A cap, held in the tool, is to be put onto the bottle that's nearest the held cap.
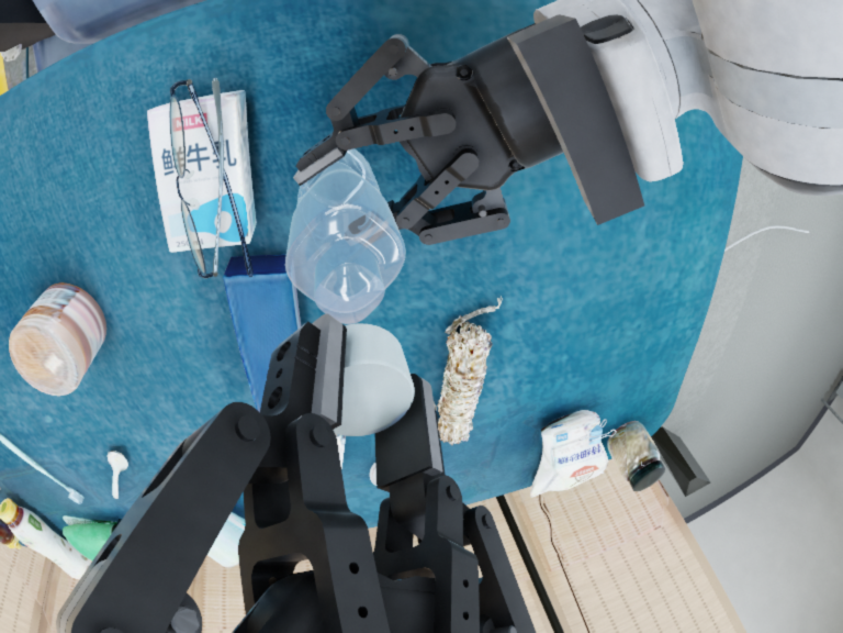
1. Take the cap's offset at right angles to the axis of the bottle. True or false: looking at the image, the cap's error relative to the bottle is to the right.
False
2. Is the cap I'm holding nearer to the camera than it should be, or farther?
It's farther than it should be.
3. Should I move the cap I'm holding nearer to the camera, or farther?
I should move it nearer.
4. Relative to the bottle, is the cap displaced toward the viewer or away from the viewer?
Away from the viewer
